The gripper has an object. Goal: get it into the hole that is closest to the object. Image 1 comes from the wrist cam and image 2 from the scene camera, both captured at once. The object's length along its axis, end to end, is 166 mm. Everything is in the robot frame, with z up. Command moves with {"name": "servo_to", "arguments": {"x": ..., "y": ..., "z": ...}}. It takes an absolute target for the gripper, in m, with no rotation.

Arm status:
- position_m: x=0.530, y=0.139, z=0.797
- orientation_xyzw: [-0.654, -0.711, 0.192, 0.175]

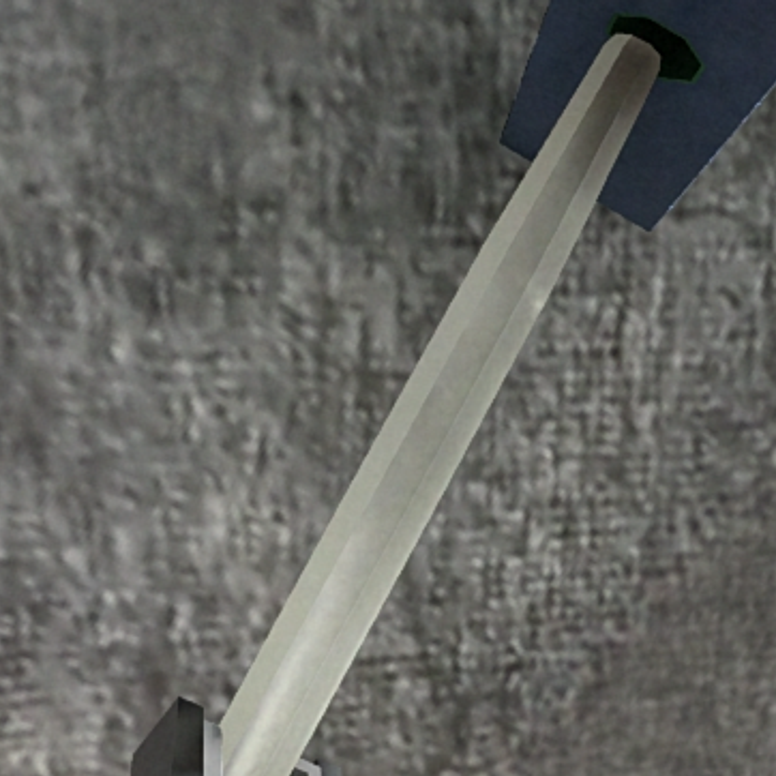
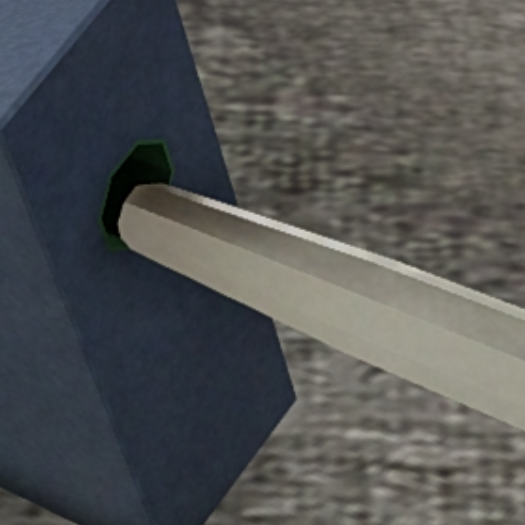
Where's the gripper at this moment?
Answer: x=0.530, y=0.139, z=0.797

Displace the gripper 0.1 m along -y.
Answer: {"name": "servo_to", "arguments": {"x": 0.530, "y": 0.039, "z": 0.797}}
